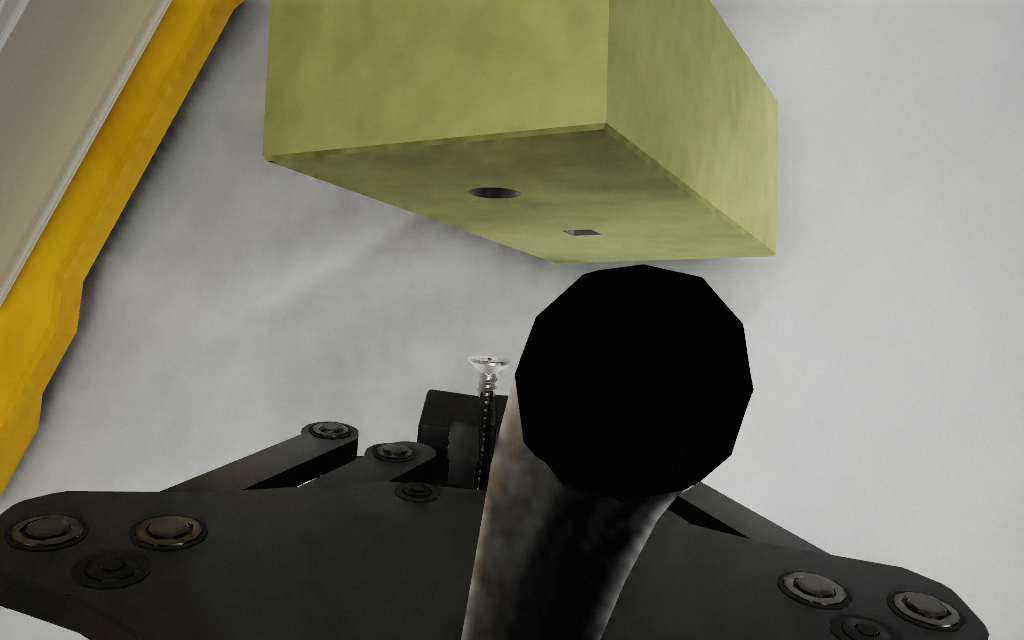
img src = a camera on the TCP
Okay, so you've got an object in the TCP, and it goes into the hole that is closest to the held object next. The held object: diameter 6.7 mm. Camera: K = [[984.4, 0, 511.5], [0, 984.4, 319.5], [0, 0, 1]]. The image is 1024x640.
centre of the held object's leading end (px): [489, 359]
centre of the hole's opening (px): [494, 193]
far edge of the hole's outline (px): [494, 198]
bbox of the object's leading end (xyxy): [468, 355, 510, 362]
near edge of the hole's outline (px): [494, 187]
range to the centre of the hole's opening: 16.1 cm
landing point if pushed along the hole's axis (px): [495, 190]
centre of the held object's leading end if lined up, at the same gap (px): [488, 359]
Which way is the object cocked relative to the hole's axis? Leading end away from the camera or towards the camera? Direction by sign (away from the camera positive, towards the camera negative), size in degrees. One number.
-9.7
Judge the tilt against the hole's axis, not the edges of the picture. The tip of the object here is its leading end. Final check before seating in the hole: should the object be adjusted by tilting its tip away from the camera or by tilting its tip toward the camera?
It should be adjusted by tilting its tip 9.7° away from the camera.
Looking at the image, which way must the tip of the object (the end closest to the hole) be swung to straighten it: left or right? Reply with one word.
left
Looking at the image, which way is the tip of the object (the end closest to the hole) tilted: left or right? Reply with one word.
right
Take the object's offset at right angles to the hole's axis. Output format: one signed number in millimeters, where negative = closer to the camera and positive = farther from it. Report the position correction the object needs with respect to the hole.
2.2
